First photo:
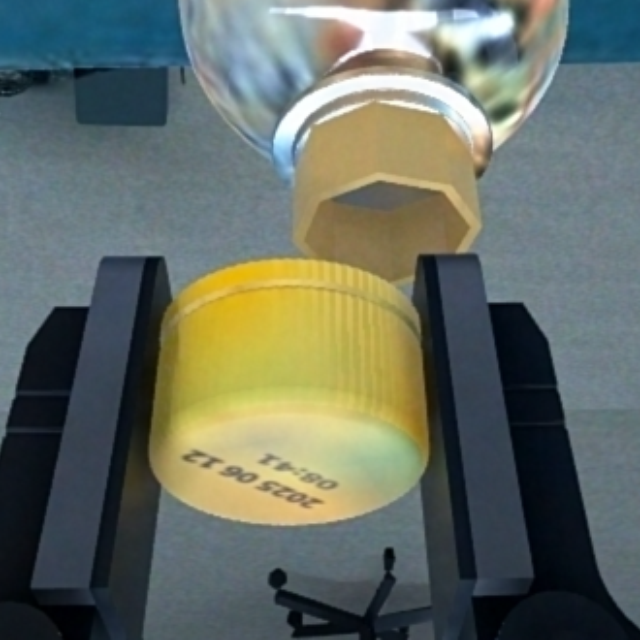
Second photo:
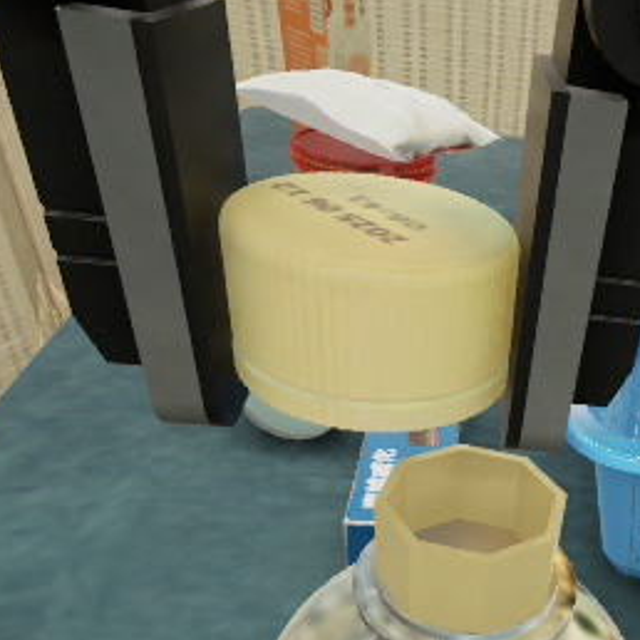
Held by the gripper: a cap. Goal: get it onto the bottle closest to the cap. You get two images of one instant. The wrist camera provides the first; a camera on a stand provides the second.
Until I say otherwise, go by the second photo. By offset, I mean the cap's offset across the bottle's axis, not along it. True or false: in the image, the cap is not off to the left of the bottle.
False
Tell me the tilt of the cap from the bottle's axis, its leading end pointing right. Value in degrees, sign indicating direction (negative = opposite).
-1
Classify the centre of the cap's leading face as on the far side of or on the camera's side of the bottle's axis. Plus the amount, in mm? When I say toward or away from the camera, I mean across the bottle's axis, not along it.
far side, 3.2 mm
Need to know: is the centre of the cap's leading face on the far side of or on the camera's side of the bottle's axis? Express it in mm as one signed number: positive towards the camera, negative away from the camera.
-3.2
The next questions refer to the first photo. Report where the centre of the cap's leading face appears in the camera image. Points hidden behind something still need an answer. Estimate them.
(292,333)
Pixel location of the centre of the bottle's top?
(386,234)
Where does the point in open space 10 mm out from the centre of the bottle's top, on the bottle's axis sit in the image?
(390,297)
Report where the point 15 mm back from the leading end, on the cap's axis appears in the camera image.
(289,456)
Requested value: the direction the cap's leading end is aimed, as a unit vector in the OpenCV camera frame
[-0.03, -0.69, 0.72]
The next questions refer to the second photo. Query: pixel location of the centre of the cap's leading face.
(377,362)
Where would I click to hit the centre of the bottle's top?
(473,497)
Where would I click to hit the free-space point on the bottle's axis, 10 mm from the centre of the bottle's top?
(478,433)
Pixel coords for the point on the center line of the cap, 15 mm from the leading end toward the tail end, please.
(376,231)
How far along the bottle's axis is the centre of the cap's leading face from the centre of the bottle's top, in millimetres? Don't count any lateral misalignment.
17.0 mm
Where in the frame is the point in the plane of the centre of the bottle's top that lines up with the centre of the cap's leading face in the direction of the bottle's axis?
(381,479)
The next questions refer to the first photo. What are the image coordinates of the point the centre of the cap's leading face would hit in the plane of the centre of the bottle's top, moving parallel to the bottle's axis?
(295,220)
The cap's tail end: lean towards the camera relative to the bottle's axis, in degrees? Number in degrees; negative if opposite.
0
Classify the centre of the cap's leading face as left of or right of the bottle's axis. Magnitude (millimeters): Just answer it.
left, 12.1 mm
